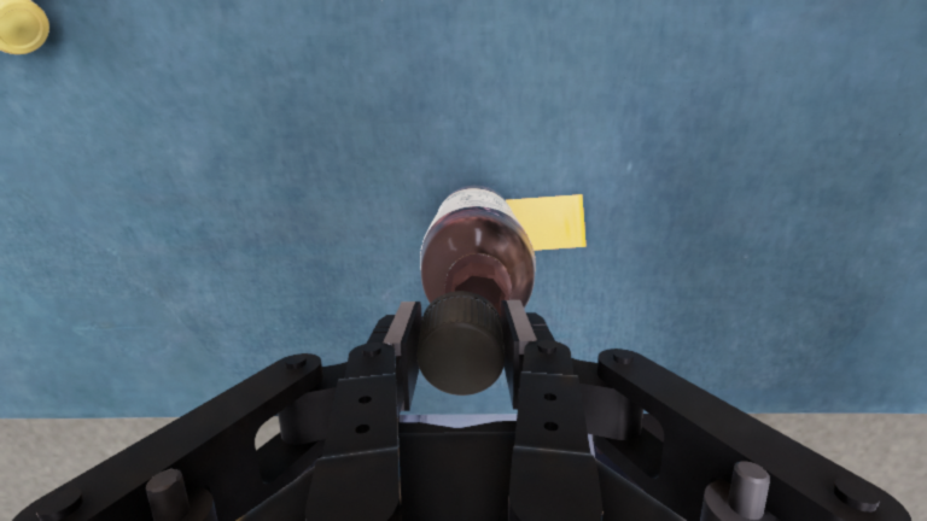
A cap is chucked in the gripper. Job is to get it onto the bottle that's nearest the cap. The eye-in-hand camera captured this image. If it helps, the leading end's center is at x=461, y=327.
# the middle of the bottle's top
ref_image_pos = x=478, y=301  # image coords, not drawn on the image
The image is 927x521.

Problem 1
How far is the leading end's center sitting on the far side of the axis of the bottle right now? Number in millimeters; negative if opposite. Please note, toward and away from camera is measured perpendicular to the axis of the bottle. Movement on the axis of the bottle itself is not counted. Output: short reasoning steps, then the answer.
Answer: Leading end at x=461, y=327, bottle at x=478, y=301
Gap along the axis ≈ 19.2 mm
Pushed straight on, it lands at x=462, y=308
Its miss has a component of 7.7 px farther from the camera
Scale that way ≈ 2.3 px/mm
Offset = 7.7 / 2.3 = 3.3 mm
Answer: 3.3
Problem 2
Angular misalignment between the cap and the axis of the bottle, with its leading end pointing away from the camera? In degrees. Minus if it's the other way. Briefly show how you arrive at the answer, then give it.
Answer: Leading end at x=461, y=327
10 mm back along its center line: x=461, y=344
If it were straight, that would be at x=461, y=339
The difference has a component of 4.9 px farther from the camera
At about 2.68 px/mm, that's 4.9 / 2.68 = 1.8 mm
Its tail end leans asin(1.8 / 10) = 10° that way, so its leading end points closer to the camera
Answer: -10
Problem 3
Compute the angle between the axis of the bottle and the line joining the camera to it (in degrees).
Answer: 20
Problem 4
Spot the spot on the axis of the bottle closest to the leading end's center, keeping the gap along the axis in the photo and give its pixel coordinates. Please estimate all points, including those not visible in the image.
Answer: x=479, y=318
